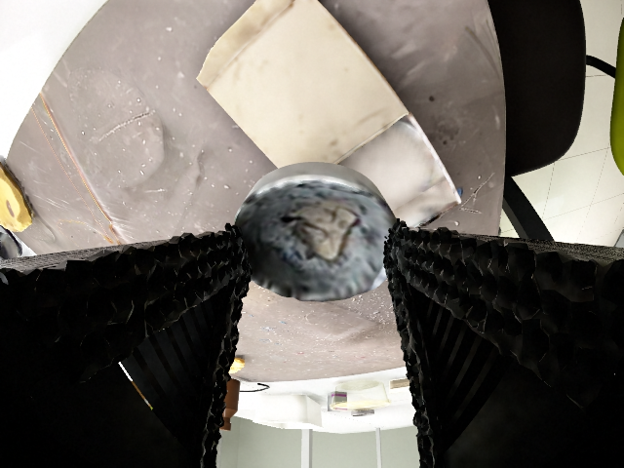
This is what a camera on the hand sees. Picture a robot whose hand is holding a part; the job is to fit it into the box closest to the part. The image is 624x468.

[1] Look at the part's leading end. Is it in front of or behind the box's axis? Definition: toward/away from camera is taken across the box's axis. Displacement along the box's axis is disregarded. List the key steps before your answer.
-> Leading end at (318,223), box at (387,194)
Gap along the axis ≈ 24.3 mm
Pushed straight in, it lands at (318,179)
Its miss has a component of 25.1 px toward the viewer
Scale that way ≈ 1.95 px/mm
Offset = 25.1 / 1.95 = 12.9 mm
=> in front

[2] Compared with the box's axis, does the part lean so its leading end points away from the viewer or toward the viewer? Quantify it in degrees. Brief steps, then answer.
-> Leading end at (318,223)
10 mm back along its center line: (318,244)
If it were straight, that would be at (318,247)
The difference has a component of 2.4 px toward the viewer
At about 2.21 px/mm, that's 2.4 / 2.21 = 1.1 mm
Its rear end leans asin(1.1 / 10) = 6° that way, so its leading end points away from the viewer
=> away, 6 deg
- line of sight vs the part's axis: 39 deg
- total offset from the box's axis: 29.6 mm
